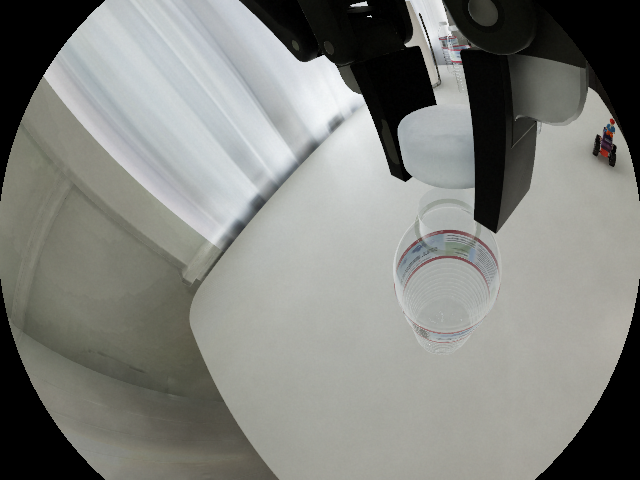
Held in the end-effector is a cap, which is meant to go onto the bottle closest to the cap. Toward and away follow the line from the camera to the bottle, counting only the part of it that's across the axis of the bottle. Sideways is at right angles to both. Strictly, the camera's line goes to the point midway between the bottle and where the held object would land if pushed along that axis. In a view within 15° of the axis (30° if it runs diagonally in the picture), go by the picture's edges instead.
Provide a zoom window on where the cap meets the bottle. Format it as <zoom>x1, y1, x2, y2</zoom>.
<zoom>340, 90, 570, 320</zoom>
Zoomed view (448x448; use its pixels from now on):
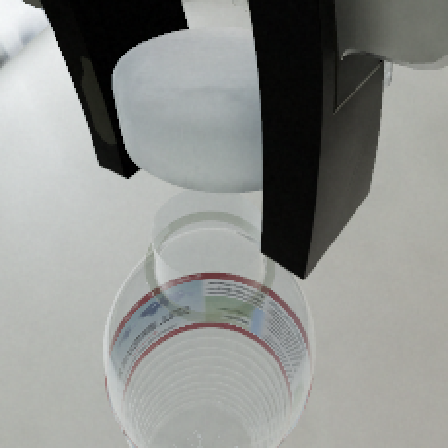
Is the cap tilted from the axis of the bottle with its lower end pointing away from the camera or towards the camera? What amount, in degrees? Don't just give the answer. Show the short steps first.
Lower end at [220, 132]
10 mm back along its center line: [213, 67]
If it were straight, that would be at [212, 70]
The difference has a component of 4.0 px away from the camera
At about 3.78 px/mm, that's 4.0 / 3.78 = 1.1 mm
Its rear end leans asin(1.1 / 10) = 6° that way, so its lower end points towards the camera
Final answer: towards, 6°
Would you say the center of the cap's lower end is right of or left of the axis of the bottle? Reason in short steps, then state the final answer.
Lower end at [220, 132], bottle at [208, 228]
Gap along the axis ≈ 24.0 mm
Pushed straight on, it lands at [226, 242]
Its miss has a component of 18.3 px right
Scale that way ≈ 5.25 px/mm
Offset = 18.3 / 5.25 = 3.5 mm
Final answer: right
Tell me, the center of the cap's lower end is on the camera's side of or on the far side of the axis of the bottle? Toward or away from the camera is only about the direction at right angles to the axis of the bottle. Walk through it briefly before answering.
Lower end at [220, 132], bottle at [208, 228]
Gap along the axis ≈ 24.0 mm
Pushed straight on, it lands at [226, 242]
Its miss has a component of 14.7 px towards the camera
Scale that way ≈ 4.23 px/mm
Offset = 14.7 / 4.23 = 3.5 mm
Final answer: camera's side
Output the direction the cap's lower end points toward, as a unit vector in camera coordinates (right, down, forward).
[0.40, 0.63, 0.66]
